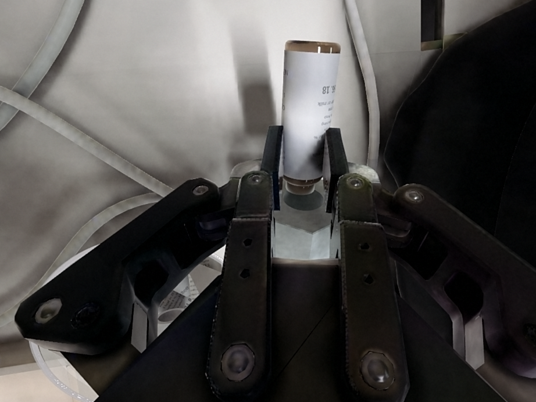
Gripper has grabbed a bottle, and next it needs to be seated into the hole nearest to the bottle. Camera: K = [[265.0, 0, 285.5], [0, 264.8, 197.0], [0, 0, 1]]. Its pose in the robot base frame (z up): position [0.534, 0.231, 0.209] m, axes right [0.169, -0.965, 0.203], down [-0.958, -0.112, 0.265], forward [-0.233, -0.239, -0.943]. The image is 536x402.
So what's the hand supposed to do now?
Swing the bottle's back end 4° toward the camera, pivoting on its leading end. Shift the bottle 2.6 mm right and 7.2 mm away from the camera. Then push it straight in.
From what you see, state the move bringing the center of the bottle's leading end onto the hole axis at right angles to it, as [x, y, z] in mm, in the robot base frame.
[2.9, -4.2, -5.8]
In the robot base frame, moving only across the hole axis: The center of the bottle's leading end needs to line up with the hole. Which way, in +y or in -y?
-y
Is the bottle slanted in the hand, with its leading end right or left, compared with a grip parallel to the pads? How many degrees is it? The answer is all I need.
3° left
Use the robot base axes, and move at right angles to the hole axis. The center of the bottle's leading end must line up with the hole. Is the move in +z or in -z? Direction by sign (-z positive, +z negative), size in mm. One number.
5.8
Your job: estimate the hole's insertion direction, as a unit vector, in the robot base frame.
[-0.93, -0.17, -0.34]
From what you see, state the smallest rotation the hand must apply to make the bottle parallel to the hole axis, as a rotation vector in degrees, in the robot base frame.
[1, -4, 1]
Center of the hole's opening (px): (303, 198)
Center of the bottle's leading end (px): (300, 187)
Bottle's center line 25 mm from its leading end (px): (303, 144)
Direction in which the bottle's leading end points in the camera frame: [-0.05, 0.86, 0.51]
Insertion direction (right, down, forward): [-0.06, 0.82, 0.57]
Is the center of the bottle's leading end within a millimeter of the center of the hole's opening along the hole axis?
No
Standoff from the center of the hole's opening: 11.8 mm
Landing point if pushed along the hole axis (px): (298, 204)
